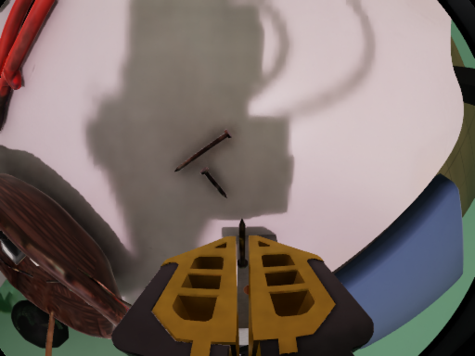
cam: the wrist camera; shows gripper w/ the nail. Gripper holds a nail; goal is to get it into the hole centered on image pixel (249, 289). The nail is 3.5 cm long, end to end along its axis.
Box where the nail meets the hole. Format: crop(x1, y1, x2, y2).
crop(190, 210, 290, 310)
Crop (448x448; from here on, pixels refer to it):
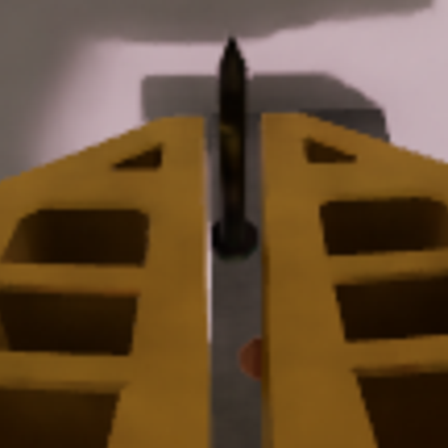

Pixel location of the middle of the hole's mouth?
x=265, y=358

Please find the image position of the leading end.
x=233, y=242

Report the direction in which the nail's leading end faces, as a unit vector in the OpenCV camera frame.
[0.02, 0.84, 0.54]

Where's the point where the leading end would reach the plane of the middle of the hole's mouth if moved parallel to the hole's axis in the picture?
x=234, y=337

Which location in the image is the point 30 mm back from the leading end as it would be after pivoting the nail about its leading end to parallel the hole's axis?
x=230, y=46

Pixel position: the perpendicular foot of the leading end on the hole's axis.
x=269, y=264

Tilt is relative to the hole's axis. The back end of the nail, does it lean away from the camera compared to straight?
No

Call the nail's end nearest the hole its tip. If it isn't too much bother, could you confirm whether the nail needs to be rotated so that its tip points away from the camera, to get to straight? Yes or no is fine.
No

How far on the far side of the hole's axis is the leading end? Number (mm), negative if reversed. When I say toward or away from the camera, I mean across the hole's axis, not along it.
3.4

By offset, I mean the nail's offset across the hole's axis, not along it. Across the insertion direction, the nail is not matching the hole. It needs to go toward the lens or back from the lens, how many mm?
Toward the lens, 3.4 mm.
